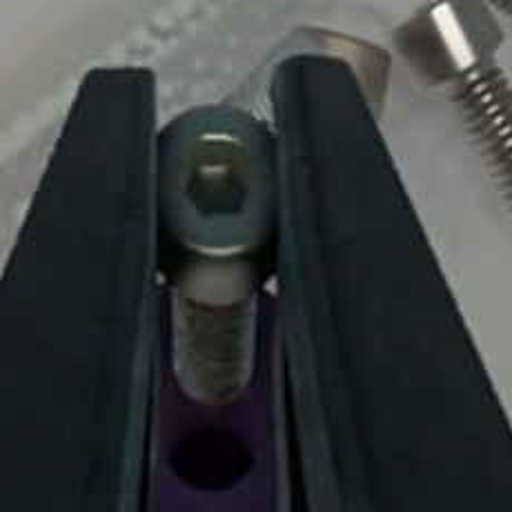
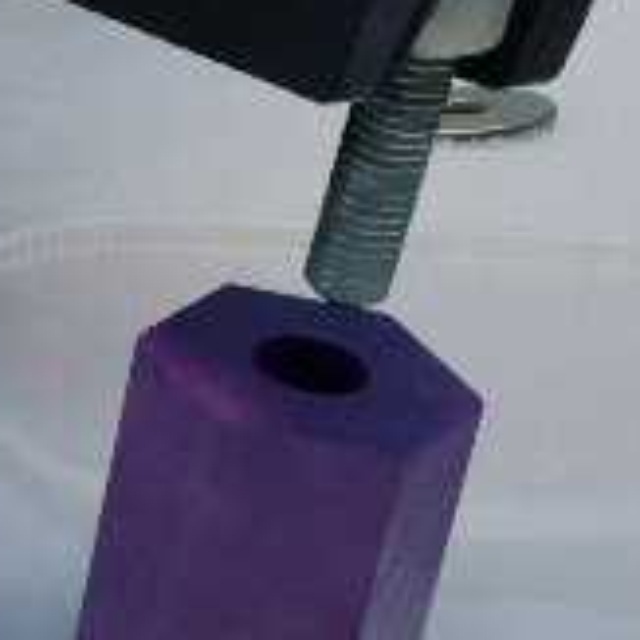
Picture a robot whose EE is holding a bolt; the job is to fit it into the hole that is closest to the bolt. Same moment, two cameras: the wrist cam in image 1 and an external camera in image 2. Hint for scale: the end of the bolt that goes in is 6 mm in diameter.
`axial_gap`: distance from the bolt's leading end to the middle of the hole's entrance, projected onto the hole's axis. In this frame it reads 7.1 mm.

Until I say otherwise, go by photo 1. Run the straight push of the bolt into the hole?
Not yet. Swing the bolt's rear end 5° towards the camera, pivoting on its leading end. Move the bolt 1.9 mm towards the camera. Then guide it straight in.
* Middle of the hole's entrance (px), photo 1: (209, 424)
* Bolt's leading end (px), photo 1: (212, 362)
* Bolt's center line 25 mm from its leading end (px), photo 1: (216, 191)
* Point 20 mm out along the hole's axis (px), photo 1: (207, 330)
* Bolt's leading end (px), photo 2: (343, 289)
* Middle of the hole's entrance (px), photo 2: (310, 364)
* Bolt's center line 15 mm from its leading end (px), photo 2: (398, 100)
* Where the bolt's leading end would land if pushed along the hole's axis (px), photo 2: (322, 379)
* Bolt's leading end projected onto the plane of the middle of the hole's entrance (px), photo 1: (213, 394)
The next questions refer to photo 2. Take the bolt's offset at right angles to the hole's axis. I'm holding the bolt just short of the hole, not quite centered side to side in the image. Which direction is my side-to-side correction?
Leftward.
